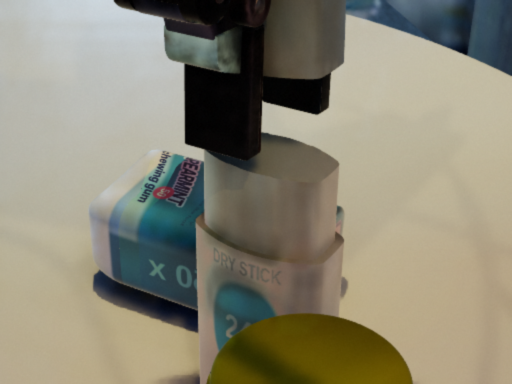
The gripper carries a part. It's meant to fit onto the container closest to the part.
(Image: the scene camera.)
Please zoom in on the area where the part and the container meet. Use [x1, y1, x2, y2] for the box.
[120, 0, 380, 260]
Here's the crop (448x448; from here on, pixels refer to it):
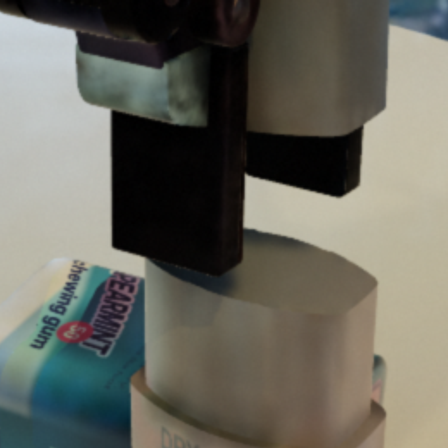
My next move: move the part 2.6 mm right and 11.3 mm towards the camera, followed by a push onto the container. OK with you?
Yes. It's already straight, so go ahead.
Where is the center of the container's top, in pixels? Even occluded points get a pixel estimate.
x=259, y=266
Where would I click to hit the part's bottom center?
x=247, y=96
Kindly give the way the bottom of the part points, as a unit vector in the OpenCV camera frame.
[0.00, 0.87, 0.49]
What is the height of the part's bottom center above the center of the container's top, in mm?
25.9
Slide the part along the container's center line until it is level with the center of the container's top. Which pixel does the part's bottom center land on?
x=245, y=235
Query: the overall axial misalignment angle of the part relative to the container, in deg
1.4
